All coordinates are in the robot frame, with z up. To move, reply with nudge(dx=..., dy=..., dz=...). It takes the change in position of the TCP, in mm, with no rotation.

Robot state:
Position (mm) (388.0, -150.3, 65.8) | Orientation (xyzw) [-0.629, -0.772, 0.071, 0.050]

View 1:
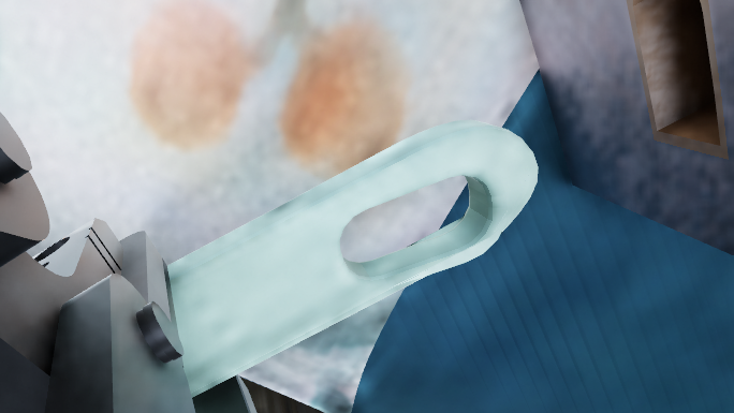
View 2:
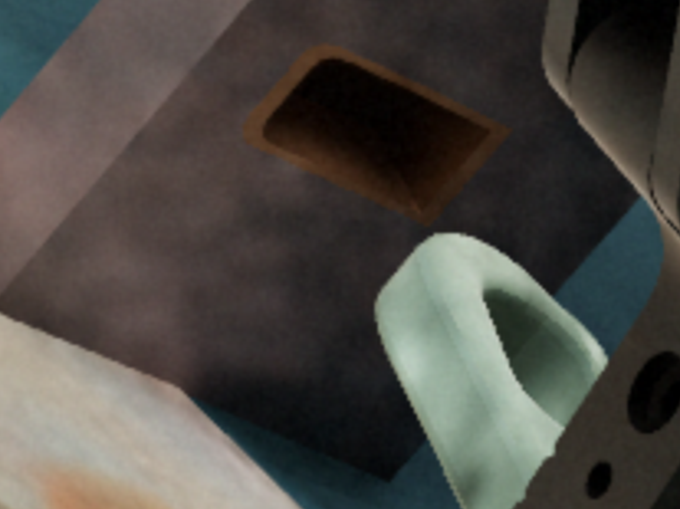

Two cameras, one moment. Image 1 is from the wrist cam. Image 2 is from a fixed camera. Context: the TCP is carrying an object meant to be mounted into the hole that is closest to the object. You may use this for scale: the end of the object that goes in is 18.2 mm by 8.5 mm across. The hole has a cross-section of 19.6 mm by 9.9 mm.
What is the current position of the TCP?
(388.0, -150.3, 65.8)

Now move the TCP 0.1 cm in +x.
nudge(dx=1.0, dy=0.0, dz=0.0)

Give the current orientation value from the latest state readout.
[-0.629, -0.772, 0.071, 0.050]
